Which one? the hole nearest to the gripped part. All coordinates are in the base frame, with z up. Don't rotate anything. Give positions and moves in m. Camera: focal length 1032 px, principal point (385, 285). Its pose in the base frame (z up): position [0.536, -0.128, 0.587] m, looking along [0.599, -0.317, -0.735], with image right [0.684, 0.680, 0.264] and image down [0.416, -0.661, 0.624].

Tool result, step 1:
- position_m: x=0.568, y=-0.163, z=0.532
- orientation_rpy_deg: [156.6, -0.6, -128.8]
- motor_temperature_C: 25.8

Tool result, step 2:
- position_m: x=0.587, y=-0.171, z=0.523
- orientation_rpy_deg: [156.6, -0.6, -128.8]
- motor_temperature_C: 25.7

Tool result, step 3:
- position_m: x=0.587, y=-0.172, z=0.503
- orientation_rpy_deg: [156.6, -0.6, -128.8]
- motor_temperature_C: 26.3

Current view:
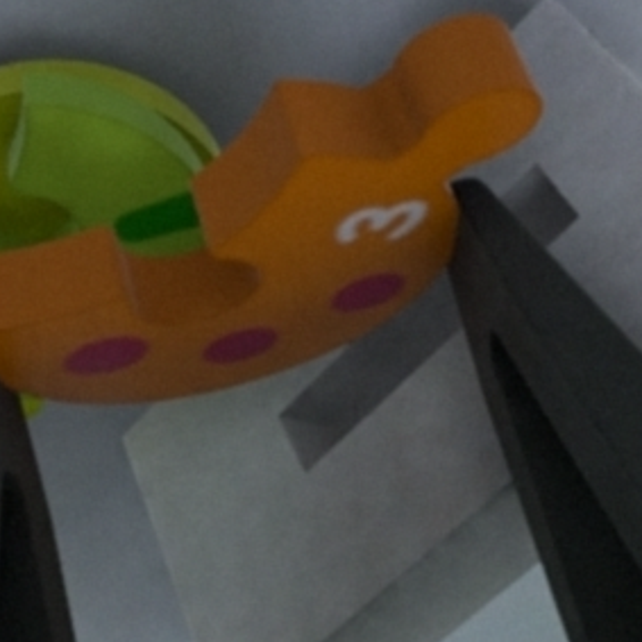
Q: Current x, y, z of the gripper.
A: x=0.587, y=-0.172, z=0.503
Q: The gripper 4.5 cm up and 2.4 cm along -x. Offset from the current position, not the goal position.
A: x=-0.024, y=0.000, z=0.045
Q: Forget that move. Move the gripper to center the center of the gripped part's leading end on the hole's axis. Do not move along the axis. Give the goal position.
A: x=0.587, y=-0.172, z=0.503
